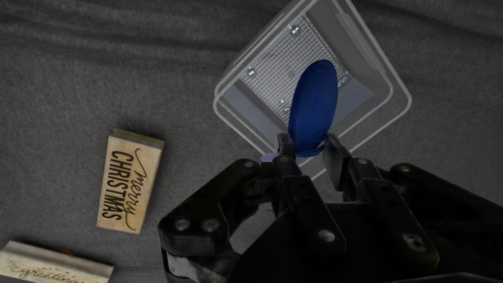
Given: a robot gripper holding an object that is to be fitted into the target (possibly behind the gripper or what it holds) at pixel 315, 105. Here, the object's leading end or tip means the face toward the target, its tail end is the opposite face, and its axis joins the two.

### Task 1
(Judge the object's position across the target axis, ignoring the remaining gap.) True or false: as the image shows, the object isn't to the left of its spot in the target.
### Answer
False

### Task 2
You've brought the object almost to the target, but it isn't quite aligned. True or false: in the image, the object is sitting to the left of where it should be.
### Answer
True

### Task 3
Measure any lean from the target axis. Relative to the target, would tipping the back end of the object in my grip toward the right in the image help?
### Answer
Yes

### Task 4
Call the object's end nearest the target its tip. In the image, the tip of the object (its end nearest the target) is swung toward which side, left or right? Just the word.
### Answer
right

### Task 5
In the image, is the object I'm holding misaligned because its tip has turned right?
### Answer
Yes

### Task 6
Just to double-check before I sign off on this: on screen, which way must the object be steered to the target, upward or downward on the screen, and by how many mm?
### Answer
Upward, 2.3 mm

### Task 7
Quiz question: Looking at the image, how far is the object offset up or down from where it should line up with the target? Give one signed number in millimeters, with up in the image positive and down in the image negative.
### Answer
-2.3 mm

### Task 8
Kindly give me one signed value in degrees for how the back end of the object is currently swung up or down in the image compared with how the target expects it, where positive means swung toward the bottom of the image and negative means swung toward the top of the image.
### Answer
-4.5°
